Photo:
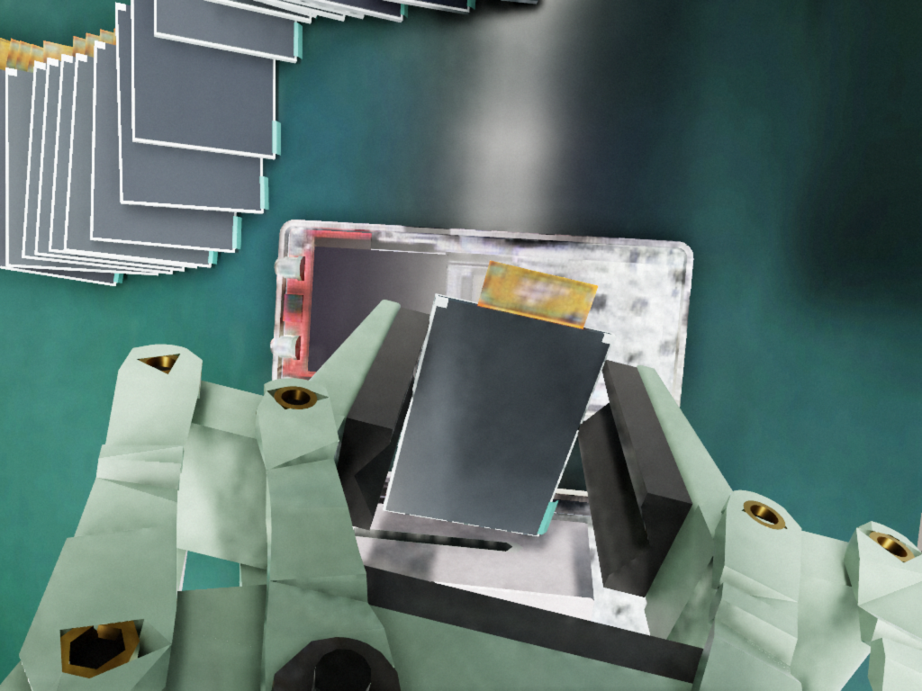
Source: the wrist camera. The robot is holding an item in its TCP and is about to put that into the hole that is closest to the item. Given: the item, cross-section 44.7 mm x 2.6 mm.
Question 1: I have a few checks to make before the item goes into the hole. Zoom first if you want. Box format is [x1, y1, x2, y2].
[300, 240, 710, 650]
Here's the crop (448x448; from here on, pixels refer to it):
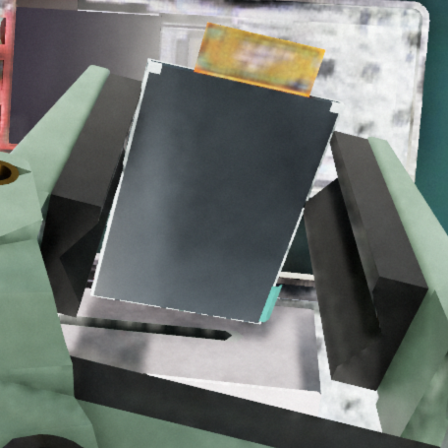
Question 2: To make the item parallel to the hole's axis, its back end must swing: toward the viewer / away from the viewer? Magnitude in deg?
toward, 5°
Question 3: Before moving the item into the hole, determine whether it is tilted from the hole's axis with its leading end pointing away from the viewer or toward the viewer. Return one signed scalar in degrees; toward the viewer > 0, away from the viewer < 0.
5
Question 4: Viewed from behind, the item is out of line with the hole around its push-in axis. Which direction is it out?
Counterclockwise
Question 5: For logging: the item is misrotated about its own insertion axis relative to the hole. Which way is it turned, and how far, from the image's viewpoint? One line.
counterclockwise 9 degrees
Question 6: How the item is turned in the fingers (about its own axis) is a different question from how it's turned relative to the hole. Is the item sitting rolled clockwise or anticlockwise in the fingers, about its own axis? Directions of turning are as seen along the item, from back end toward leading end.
anticlockwise
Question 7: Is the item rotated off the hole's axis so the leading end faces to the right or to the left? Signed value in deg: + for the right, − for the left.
-13
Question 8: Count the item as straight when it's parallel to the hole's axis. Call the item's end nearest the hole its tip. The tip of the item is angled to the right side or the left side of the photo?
It is angled to the left side.
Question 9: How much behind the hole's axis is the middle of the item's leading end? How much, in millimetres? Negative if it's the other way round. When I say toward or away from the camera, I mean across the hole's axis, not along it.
-4.5
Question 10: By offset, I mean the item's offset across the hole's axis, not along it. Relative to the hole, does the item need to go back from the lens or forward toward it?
Back from the lens, 4.5 mm.
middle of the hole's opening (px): (143, 327)
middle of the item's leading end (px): (180, 310)
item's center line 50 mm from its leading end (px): (235, 128)
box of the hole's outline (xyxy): [57, 315, 232, 340]
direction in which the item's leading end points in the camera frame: [-0.23, 0.89, 0.39]
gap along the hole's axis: 10.6 mm
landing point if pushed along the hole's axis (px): (179, 341)
